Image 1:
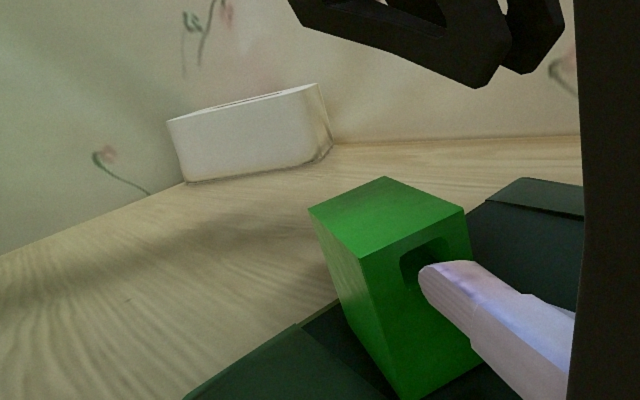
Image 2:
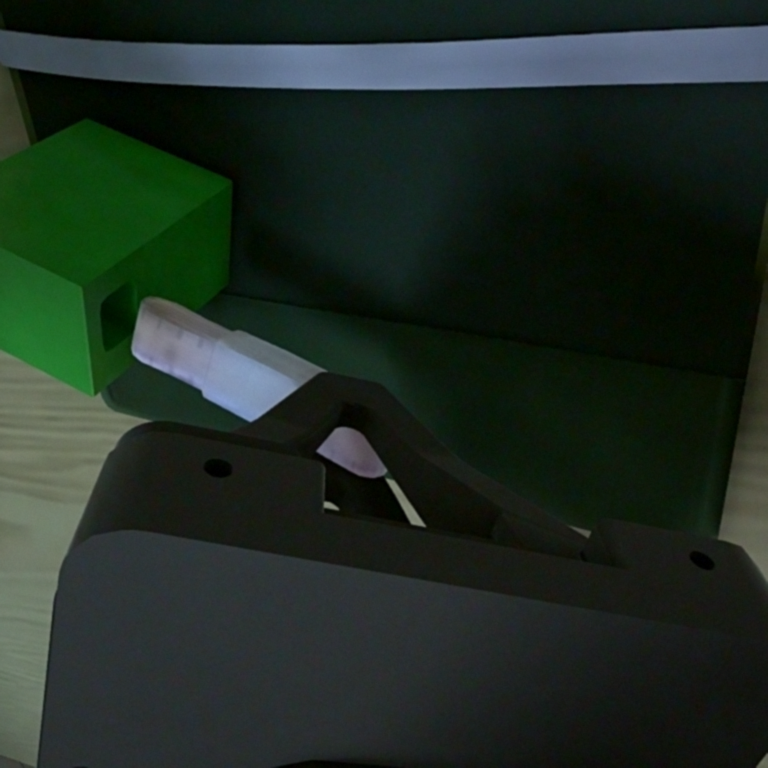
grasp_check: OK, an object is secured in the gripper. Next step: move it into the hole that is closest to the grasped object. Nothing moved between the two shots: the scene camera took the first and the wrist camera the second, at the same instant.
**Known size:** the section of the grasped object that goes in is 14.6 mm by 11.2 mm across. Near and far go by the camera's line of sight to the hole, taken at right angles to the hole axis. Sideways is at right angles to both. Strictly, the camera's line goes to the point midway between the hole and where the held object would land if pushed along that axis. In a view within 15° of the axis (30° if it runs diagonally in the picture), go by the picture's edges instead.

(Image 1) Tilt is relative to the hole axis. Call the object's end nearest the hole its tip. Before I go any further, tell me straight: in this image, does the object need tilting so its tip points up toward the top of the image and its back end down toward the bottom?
No
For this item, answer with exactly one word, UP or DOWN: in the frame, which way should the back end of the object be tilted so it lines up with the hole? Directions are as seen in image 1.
UP
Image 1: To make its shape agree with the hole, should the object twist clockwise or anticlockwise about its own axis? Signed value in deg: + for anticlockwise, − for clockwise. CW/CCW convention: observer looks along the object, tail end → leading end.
19
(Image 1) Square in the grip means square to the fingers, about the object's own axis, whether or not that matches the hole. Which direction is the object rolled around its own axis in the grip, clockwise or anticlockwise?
clockwise
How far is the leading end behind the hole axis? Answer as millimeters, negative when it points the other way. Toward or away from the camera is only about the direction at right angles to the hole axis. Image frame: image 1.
0.6
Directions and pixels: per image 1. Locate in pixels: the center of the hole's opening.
x=426, y=263
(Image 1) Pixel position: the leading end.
x=440, y=272
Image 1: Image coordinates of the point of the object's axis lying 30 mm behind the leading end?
x=537, y=348
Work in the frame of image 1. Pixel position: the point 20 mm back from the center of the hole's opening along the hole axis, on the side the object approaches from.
x=478, y=300
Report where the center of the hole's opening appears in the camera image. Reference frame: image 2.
x=119, y=315
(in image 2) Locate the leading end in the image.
x=140, y=323
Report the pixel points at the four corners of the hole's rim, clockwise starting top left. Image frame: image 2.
x=99, y=302, x=135, y=275, x=138, y=328, x=104, y=355
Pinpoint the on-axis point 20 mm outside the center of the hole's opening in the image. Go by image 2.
x=194, y=352
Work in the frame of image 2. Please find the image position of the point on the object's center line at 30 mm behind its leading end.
x=257, y=380
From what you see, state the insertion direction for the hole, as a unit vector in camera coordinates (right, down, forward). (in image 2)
[-0.88, -0.41, 0.23]
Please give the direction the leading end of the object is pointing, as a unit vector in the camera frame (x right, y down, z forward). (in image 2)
[-0.89, -0.42, 0.19]
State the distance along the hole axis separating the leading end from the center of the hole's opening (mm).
5.4 mm
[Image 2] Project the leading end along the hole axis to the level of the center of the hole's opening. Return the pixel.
x=121, y=313
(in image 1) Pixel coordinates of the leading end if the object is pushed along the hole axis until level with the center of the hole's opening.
x=427, y=264
